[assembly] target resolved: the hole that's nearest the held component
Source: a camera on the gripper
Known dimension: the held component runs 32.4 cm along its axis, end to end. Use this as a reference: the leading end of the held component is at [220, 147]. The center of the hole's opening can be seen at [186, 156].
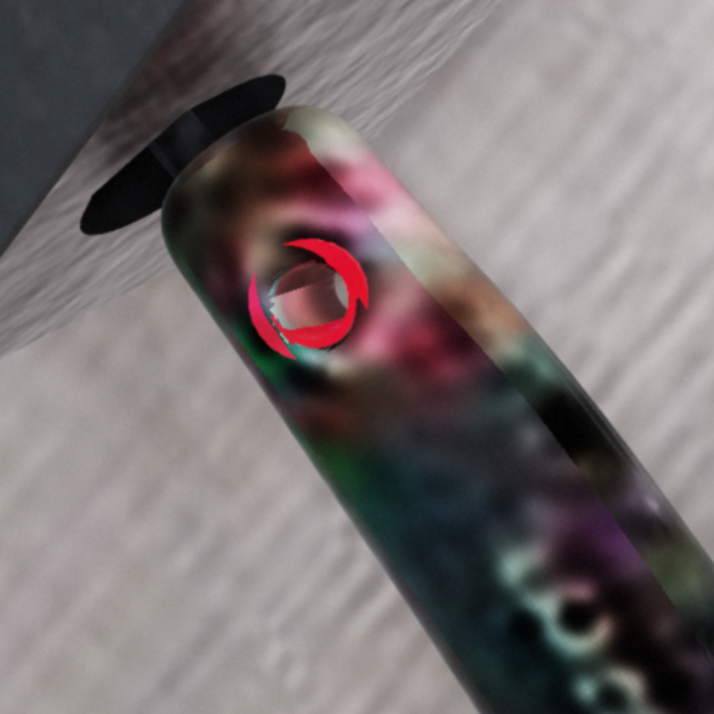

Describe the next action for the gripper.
Tilt the held component's tail end 3° nearer to the camera, pivoting on its leading end. Shift the held component 3.6 mm to the left. Then slide it straight in.
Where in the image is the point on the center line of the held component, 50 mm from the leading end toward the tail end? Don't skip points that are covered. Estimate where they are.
[496, 477]
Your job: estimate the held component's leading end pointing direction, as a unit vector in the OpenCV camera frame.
[-0.64, -0.77, 0.02]
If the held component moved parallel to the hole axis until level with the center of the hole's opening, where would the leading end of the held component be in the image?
[210, 135]
